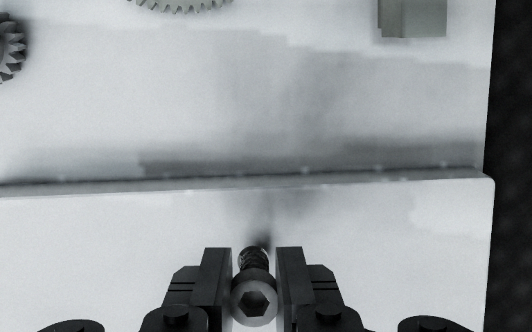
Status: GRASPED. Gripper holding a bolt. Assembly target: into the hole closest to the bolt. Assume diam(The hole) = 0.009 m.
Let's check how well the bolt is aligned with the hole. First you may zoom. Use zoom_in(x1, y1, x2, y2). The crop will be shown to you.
zoom_in(200, 220, 300, 320)
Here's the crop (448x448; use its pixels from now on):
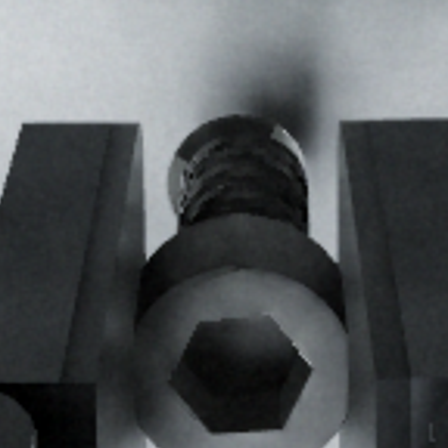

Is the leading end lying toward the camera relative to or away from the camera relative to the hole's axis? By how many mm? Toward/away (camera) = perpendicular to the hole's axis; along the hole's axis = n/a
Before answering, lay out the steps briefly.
Leading end at (244, 189), hole at (237, 180)
Gap along the axis ≈ 2.5 mm
Pushed straight in, it lands at (240, 174)
Its miss has a component of 5.0 px toward the camera
Scale that way ≈ 14.03 px/mm
Offset = 5.0 / 14.03 = 0.4 mm
Final answer: toward, 0.4 mm

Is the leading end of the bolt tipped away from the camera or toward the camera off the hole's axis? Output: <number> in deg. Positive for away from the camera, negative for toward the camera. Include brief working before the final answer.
If it were straight, the bolt would be seen about 23° from end-on
It's seen about 21° from end-on
Its back end leans 23 - 21 = 2° toward the camera, so its leading end points away from the camera
Final answer: 2

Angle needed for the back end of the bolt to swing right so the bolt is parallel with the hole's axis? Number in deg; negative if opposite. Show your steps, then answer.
Leading end at (244, 189)
20 mm back along its center line: (241, 314)
If it were straight, that would be at (282, 321)
The difference has a component of 38.0 px left
At about 17.35 px/mm, that's 38.0 / 17.35 = 2.2 mm
Its back end leans asin(2.2 / 20) = 6° that way, so its leading end points right
Final answer: 6

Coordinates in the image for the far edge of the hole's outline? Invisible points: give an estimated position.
(254, 241)

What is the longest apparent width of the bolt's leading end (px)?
128 px

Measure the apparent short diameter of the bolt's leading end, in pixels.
119 px

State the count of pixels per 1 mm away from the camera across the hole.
14.0
